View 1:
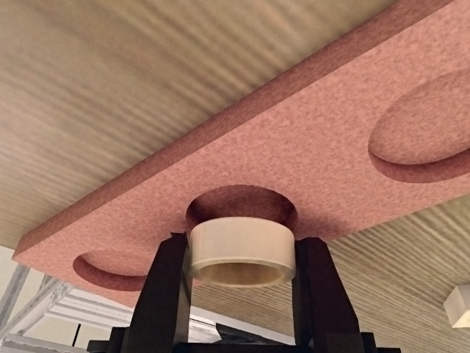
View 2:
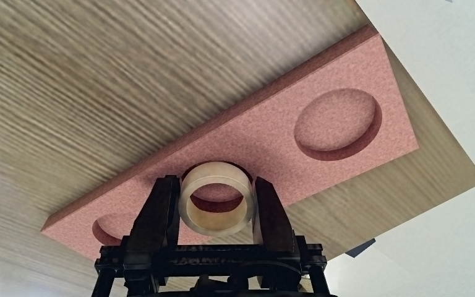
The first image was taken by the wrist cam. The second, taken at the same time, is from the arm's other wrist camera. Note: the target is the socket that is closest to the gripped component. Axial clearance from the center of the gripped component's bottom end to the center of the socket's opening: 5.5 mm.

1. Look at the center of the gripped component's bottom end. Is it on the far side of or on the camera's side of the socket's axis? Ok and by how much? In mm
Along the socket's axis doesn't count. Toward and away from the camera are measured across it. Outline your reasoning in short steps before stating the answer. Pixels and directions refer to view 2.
View 2: leading end at (216, 192), socket at (217, 188)
View 1: leading end at (242, 236), socket at (241, 221)
Let g be the gap along the axis, d the offset away from view 2's camera, and s the offset to the right in view 2
s ≈ -0.2 mm
In view 2 it looks 2.0 mm out along the axis: 0.72 g + 0.69 d = 2.0
In view 1 it looks 6.1 mm out along the axis: 0.82 g - 0.57 d - 0.01 s = 6.1
Solving: g = 5.5 mm, d = -2.8 mm
So: 2.8 mm to the camera's side
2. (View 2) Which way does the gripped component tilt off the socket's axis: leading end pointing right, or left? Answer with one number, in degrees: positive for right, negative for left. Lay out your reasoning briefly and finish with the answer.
Leading end at (216, 192)
10 mm back along its center line: (216, 202)
If it were straight, that would be at (216, 205)
The difference has a component of 0.3 px right
At about 1.84 px/mm, that's 0.3 / 1.84 = 0.2 mm
Its back end leans asin(0.2 / 10) = 1° that way, so its leading end points left
So: -1
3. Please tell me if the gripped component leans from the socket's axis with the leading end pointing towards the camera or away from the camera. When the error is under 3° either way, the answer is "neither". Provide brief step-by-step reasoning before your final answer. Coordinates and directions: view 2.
If it were straight, the gripped component would be seen about 47° from end-on
It's seen about 35° from end-on
Its back end leans 47 - 35 = 12° towards the camera, so its leading end points away from the camera
So: Away
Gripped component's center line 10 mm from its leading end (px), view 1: (241, 261)
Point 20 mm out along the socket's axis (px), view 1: (241, 267)
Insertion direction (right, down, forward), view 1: [0.01, -0.75, 0.66]
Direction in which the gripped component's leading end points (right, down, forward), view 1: [0.03, -0.86, 0.50]
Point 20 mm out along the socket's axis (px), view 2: (216, 215)
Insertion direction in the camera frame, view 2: [-0.03, -0.62, 0.78]
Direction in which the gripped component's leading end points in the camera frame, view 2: [-0.06, -0.45, 0.89]
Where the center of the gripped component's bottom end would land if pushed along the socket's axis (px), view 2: (217, 185)
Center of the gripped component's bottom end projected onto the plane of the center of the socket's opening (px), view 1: (242, 225)
